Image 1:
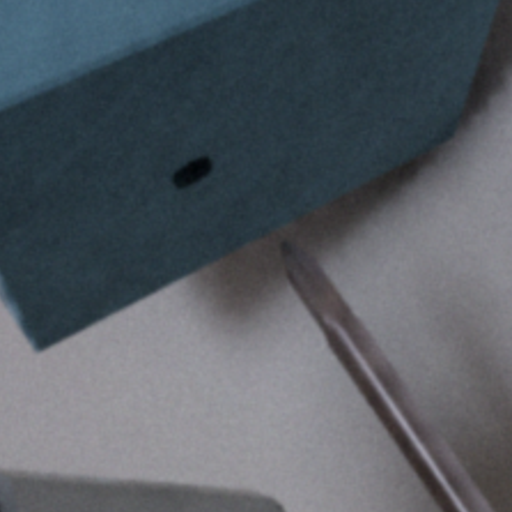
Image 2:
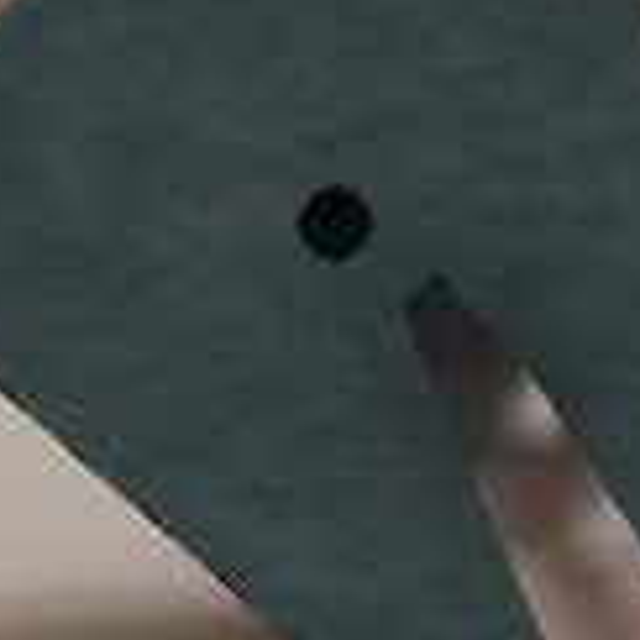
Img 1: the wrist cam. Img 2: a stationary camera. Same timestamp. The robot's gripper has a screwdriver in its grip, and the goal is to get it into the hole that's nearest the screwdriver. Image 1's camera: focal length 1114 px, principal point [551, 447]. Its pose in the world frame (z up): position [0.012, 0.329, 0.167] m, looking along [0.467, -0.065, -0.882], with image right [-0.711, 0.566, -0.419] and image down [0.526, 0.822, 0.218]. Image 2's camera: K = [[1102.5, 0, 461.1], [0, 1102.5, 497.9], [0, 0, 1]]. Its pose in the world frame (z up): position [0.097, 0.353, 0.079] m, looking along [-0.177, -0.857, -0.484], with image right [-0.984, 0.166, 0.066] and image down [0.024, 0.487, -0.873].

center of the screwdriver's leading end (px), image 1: [282, 242]
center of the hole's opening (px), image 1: [192, 172]
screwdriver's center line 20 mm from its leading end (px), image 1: [374, 374]
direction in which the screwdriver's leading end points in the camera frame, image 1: [-0.58, -0.81, 0.10]
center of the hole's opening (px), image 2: [335, 224]
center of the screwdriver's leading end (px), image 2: [427, 287]
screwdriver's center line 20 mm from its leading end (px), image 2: [490, 402]
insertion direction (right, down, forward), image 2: [-0.18, -0.49, 0.85]
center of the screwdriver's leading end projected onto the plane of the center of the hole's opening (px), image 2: [399, 227]
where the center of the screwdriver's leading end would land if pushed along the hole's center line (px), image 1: [216, 146]
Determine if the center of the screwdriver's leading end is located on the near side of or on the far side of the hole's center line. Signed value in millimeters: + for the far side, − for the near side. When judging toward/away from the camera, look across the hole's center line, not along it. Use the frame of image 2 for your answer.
2.0
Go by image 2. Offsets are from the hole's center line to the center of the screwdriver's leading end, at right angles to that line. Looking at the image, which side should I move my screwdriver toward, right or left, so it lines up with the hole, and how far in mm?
Left, 4.6 mm
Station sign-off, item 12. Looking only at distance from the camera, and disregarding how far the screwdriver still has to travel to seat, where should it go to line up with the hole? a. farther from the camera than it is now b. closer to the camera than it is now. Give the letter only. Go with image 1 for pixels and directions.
a
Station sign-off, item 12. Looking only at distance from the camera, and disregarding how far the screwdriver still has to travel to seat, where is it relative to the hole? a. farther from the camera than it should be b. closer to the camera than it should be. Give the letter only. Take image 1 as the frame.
b
